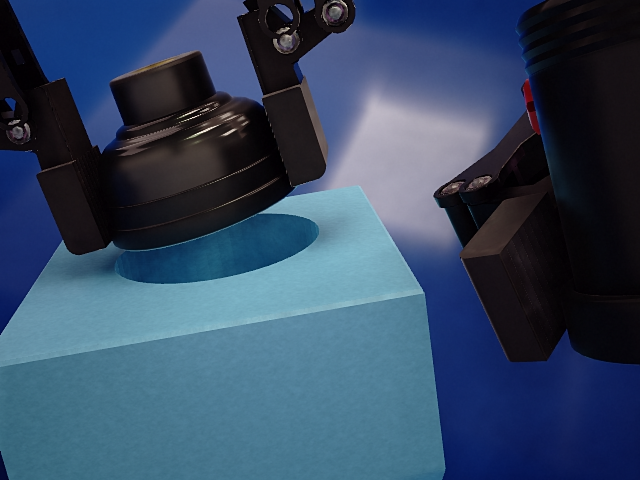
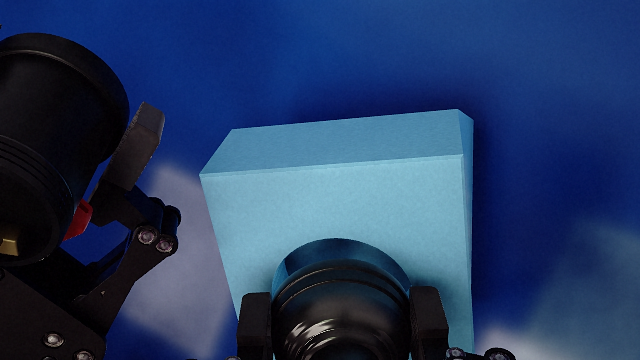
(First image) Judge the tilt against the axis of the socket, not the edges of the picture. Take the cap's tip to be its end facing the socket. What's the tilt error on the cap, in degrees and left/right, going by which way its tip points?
10° right

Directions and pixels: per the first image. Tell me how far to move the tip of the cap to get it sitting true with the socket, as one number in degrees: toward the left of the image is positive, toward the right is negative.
10°

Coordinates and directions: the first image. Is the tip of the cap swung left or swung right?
It's swung right.
